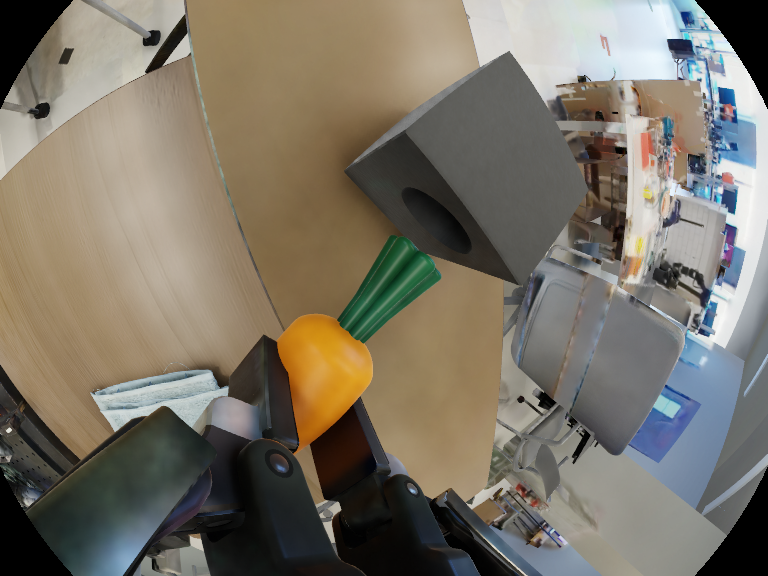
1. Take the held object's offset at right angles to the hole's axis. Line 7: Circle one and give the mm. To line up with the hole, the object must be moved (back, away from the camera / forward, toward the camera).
Back, away from the camera, 3.6 mm

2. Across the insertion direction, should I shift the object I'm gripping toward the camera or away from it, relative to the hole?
I should shift it away from the camera.

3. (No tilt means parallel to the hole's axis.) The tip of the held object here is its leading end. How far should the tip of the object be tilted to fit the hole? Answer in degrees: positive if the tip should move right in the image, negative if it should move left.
+1.8°

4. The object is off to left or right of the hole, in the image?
Right

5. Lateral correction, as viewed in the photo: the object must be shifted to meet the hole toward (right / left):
Left

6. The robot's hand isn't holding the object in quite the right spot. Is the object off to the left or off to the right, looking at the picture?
It's off to the right.
